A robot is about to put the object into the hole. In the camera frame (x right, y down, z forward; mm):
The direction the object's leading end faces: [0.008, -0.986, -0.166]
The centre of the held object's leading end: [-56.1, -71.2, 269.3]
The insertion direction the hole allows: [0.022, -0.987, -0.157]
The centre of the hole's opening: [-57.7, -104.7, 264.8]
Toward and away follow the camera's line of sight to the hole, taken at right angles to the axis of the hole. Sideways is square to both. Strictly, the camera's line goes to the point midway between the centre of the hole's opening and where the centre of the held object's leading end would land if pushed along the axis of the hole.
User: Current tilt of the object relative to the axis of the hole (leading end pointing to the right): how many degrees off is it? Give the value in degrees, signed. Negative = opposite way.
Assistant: -1

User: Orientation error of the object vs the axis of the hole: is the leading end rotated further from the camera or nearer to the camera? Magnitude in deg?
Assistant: 0°

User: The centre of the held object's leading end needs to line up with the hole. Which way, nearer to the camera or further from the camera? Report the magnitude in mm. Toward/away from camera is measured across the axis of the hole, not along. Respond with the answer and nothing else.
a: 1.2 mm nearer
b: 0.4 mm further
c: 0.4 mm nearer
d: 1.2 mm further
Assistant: d

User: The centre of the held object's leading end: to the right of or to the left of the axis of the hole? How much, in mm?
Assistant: Right, 2.2 mm
